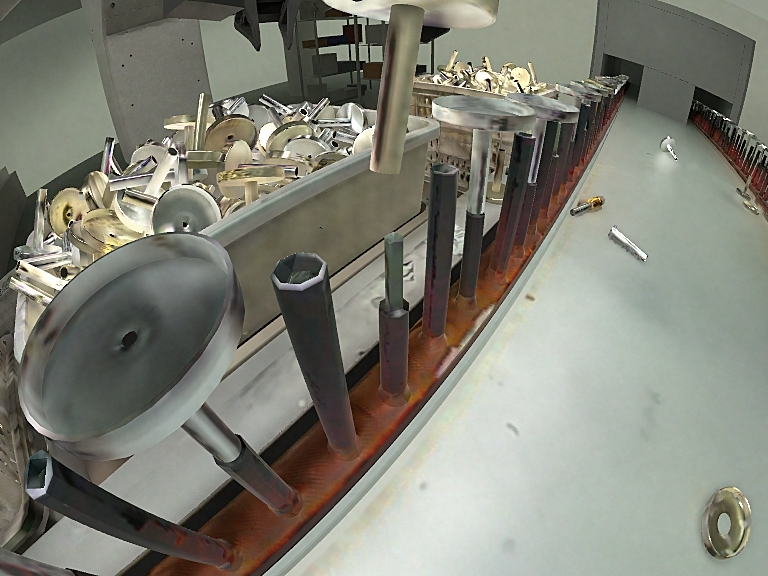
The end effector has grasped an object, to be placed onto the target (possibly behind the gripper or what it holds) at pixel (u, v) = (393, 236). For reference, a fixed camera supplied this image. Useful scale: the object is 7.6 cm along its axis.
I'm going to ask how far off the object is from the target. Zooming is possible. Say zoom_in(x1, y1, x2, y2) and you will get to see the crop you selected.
zoom_in(300, 100, 480, 280)
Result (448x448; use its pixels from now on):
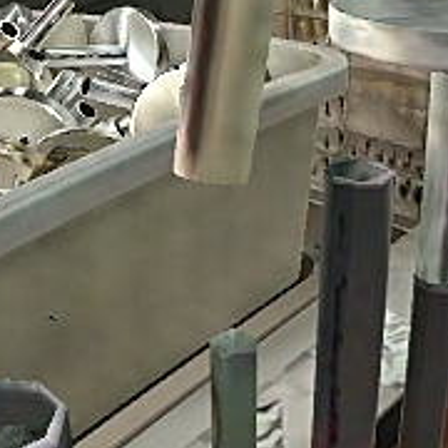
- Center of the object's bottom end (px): x=211, y=174
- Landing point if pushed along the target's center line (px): x=215, y=315

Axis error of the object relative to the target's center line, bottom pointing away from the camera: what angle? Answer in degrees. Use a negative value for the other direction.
-10

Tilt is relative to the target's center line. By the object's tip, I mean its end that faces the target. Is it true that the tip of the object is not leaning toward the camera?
No
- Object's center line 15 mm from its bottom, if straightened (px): x=208, y=87
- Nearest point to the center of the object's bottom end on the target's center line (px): x=231, y=194

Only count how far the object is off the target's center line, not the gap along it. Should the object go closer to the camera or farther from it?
Closer

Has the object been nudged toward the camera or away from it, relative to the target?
Away from it
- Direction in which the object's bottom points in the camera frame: [-0.13, 0.83, 0.54]
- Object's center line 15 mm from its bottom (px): x=223, y=84

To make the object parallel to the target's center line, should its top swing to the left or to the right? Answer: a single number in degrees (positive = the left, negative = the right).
9
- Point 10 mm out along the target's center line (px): x=233, y=290
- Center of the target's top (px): x=233, y=340
